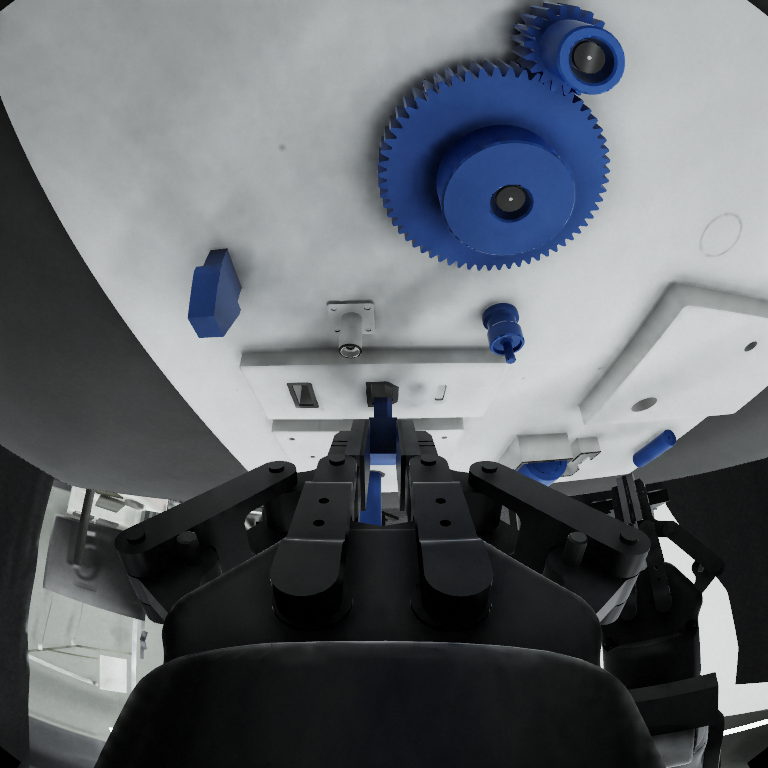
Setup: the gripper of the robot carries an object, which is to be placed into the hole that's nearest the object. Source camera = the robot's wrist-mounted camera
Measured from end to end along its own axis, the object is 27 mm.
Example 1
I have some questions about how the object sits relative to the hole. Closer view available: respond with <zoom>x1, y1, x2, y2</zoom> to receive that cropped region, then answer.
<zoom>310, 380, 420, 490</zoom>
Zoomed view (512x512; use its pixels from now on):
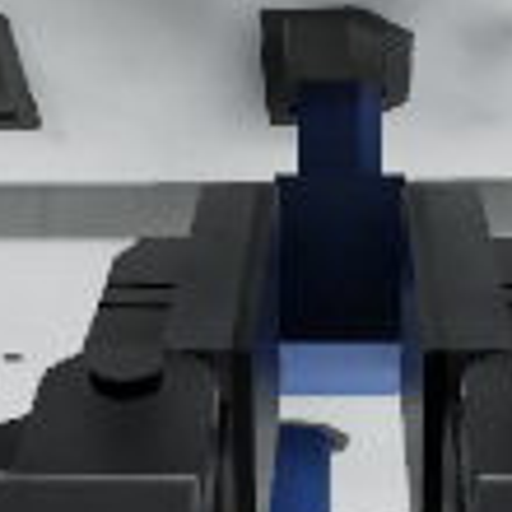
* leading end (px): (339, 112)
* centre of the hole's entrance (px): (336, 69)
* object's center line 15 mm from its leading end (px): (339, 255)
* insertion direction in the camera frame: [-0.02, -0.85, 0.53]
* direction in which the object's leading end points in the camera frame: [0.00, -0.90, 0.43]
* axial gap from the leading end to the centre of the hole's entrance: 4.0 mm
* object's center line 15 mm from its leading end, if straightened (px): (341, 249)
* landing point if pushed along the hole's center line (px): (338, 78)
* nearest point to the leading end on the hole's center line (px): (336, 104)
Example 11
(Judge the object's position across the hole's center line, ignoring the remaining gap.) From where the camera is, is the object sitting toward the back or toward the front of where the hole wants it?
back
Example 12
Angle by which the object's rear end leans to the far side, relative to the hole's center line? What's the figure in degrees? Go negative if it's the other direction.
+7
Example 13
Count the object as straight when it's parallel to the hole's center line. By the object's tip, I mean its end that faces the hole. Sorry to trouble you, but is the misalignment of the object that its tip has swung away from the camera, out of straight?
No
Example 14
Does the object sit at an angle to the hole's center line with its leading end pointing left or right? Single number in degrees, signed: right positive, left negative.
+1
